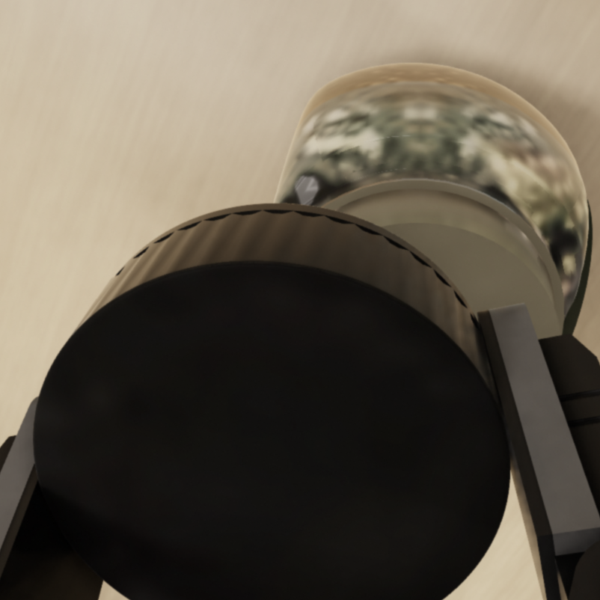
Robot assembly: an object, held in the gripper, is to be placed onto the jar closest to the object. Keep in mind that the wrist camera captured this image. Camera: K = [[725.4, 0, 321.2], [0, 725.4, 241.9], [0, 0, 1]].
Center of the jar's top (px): (413, 357)
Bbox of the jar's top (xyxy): [269, 222, 560, 471]
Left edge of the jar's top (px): (268, 350)
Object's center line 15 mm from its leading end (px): (273, 458)
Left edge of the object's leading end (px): (86, 384)
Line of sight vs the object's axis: 35°
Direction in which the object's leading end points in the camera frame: [0.06, -0.39, 0.92]
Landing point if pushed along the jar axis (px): (300, 314)
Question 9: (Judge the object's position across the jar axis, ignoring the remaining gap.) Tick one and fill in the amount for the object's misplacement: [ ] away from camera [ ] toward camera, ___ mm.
Toward camera, 8.1 mm
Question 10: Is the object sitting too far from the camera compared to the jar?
No
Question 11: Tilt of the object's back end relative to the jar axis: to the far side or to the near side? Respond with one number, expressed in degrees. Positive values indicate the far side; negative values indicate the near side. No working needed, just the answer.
0
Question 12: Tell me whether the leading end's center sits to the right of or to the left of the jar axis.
Left
